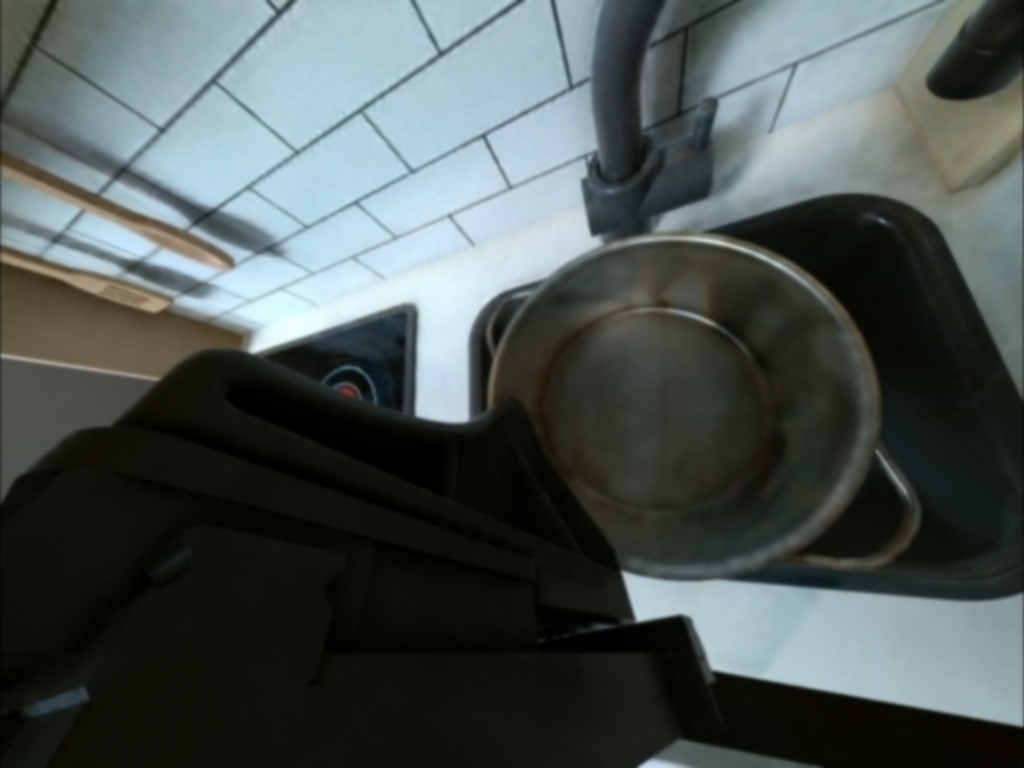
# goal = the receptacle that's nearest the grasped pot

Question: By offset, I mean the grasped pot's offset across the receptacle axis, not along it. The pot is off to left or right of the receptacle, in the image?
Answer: Left

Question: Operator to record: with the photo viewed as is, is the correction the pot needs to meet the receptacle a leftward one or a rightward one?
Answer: Rightward

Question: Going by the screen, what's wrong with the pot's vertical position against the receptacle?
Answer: It's low

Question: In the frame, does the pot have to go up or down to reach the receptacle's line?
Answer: It has to go up in the frame.

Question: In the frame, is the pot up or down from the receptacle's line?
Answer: It's down from the line in the frame.
